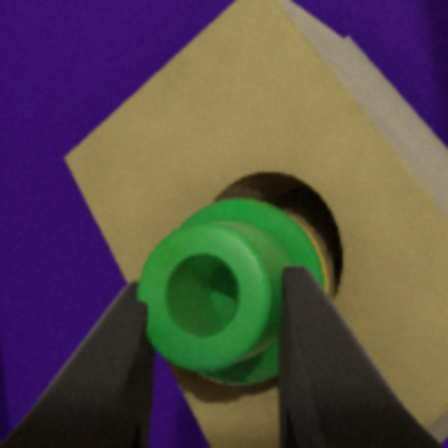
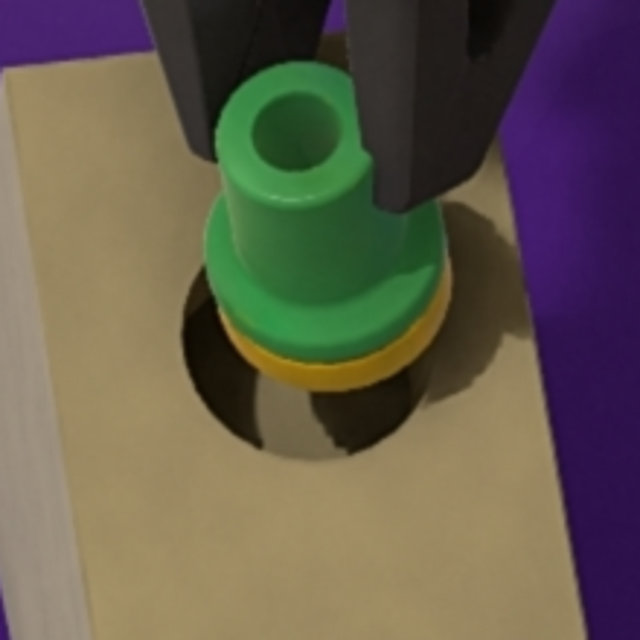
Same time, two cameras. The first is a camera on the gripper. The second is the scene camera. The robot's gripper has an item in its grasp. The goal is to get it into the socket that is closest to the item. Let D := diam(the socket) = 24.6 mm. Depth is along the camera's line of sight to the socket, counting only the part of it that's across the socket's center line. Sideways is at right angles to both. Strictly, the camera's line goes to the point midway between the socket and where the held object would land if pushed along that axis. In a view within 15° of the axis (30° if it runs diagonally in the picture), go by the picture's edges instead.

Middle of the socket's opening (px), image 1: (265, 257)
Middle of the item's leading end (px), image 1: (250, 285)
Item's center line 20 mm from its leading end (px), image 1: (222, 291)
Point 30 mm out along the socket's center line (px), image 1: (160, 246)
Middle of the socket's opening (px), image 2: (309, 336)
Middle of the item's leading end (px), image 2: (335, 287)
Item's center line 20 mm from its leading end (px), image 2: (311, 188)
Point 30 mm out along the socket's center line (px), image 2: (346, 239)
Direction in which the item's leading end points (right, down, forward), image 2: [0.12, 0.43, 0.89]
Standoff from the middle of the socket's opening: 4.6 mm
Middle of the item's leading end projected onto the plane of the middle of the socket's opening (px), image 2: (329, 302)
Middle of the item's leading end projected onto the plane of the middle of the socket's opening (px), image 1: (264, 286)
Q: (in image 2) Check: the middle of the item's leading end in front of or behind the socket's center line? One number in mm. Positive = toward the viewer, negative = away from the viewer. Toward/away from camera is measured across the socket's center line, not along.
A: -4.0
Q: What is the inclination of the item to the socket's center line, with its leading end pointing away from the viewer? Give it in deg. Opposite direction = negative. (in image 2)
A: -4.7
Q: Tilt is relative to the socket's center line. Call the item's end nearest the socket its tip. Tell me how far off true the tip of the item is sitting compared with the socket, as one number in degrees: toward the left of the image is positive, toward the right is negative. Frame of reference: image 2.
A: -15.7°
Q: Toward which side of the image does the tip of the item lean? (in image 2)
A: Right
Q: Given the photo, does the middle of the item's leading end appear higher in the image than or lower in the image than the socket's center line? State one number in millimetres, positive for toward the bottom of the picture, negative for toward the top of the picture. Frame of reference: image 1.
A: 4.0
